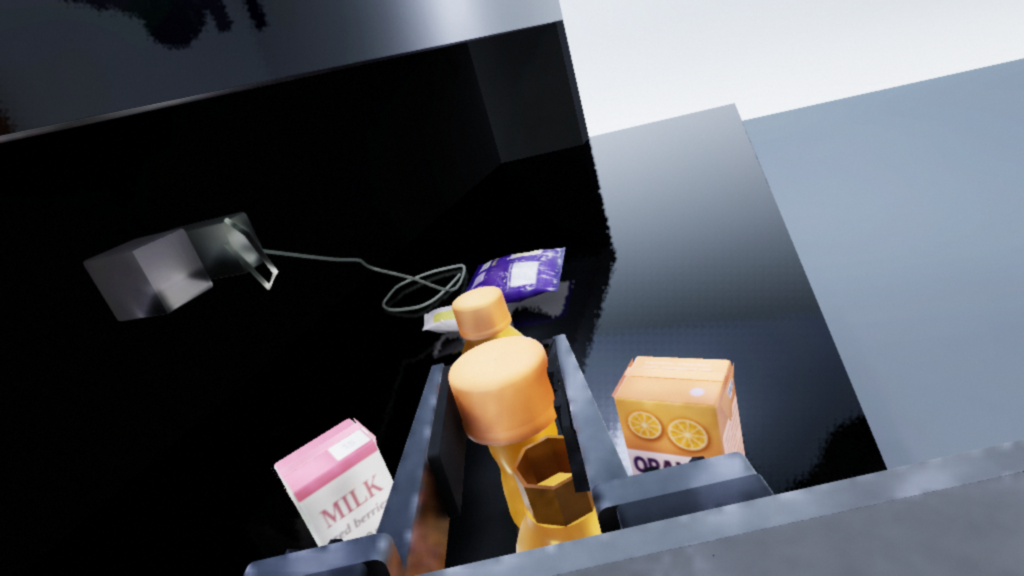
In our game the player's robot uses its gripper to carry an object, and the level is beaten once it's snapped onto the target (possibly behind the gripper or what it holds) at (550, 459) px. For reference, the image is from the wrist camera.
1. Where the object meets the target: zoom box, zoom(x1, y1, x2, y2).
zoom(370, 316, 630, 576)
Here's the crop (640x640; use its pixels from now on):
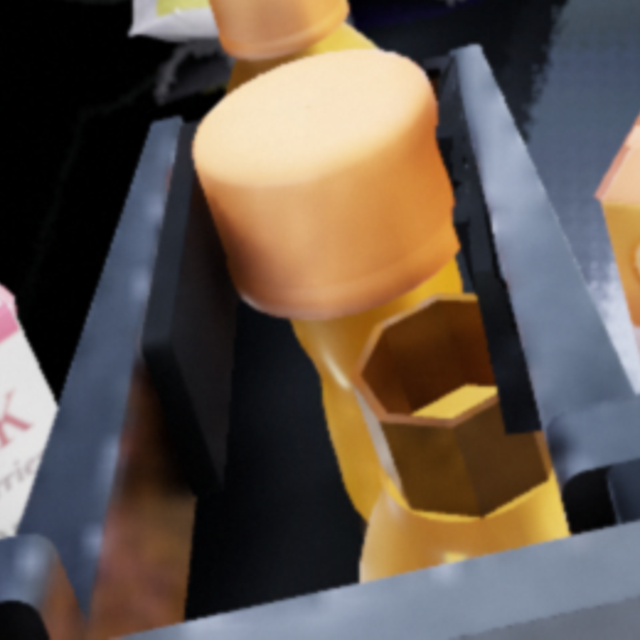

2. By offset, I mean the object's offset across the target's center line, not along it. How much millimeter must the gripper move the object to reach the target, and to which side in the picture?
6.6 mm to the right

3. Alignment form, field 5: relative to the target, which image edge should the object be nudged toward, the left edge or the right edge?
Right edge

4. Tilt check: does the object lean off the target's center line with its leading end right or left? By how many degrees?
0°

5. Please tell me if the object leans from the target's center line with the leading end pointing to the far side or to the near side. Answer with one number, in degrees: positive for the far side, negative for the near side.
-1
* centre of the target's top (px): [443, 354]
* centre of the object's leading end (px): [350, 237]
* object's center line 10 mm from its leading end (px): [328, 170]
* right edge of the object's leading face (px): [468, 198]
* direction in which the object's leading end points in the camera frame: [0.27, 0.90, 0.35]
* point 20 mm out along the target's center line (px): [404, 230]

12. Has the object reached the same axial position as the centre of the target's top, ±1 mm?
no
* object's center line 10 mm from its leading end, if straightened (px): [328, 171]
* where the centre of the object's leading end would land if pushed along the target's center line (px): [394, 368]
